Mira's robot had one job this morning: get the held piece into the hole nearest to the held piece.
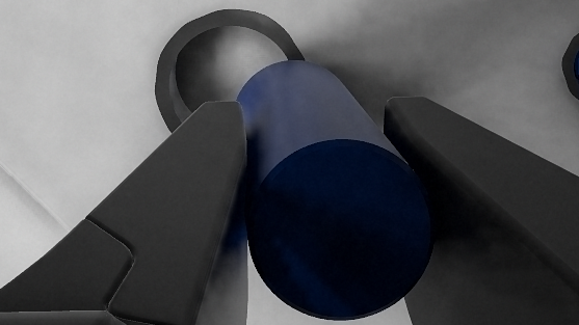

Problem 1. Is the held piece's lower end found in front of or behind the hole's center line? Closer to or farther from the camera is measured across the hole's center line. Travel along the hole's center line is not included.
behind
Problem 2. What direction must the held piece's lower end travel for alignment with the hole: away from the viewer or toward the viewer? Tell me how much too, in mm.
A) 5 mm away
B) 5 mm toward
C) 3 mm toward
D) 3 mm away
C
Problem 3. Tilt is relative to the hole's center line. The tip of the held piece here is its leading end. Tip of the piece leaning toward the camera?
No
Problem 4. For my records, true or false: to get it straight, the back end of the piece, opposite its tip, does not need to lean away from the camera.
False
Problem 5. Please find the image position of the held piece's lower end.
(293, 119)
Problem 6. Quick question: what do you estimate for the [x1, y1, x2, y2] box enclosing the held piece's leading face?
[232, 59, 354, 179]
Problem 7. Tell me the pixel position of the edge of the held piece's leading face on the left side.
(232, 112)
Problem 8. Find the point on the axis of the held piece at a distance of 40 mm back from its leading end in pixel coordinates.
(329, 203)
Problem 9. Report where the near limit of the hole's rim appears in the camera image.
(239, 25)
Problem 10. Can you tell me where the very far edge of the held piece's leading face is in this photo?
(285, 178)
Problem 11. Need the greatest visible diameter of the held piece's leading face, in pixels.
122 px
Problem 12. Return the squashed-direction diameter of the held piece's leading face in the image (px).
118 px
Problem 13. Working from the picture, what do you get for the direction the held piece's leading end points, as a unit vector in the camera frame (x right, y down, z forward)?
[0.02, -0.13, 0.99]
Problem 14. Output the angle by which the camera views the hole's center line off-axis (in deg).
15.3 degrees
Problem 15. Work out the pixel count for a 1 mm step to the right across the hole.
7.4
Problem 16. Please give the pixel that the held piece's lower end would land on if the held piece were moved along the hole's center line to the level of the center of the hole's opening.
(293, 113)
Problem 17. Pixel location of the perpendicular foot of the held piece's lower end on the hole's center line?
(230, 92)
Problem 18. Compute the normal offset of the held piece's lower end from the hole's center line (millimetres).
9 mm
